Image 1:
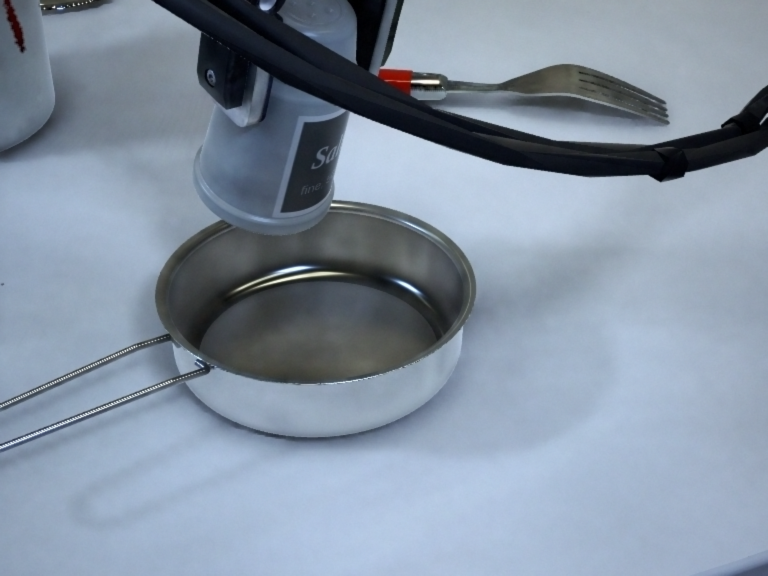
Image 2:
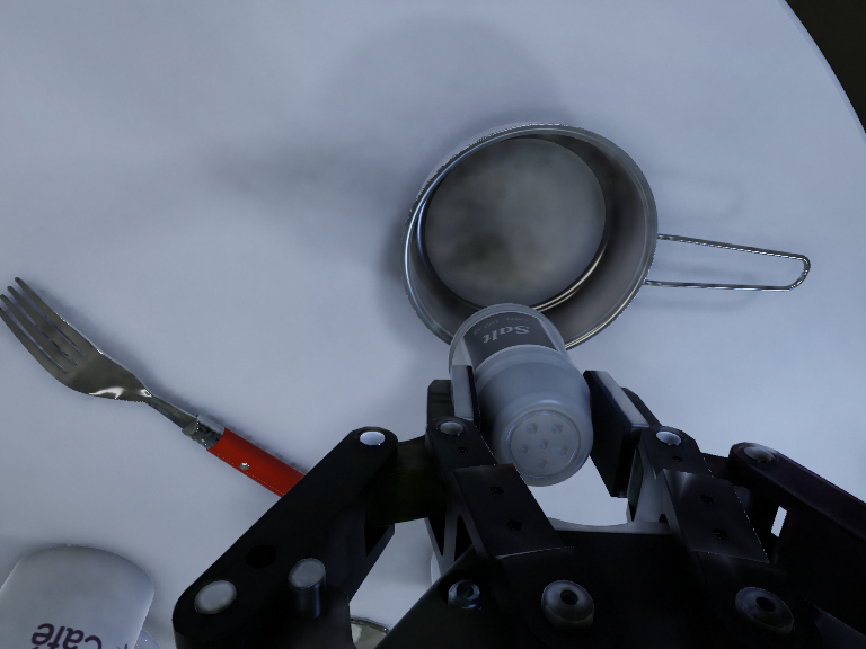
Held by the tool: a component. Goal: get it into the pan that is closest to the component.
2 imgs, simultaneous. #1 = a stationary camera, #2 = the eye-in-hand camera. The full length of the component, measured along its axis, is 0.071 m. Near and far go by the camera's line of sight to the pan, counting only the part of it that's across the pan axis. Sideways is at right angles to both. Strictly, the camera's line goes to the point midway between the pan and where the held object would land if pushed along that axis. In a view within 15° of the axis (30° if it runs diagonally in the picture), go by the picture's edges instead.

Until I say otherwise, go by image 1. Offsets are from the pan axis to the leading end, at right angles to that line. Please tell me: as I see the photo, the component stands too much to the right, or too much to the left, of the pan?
Too much to the left
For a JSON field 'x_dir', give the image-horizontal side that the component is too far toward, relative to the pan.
left
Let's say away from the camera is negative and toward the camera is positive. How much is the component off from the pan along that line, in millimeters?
-34.1 mm
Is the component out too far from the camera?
Yes
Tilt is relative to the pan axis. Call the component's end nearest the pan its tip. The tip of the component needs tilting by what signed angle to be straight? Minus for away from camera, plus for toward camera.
+12°
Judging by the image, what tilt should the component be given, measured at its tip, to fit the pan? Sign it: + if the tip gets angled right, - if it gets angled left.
14°
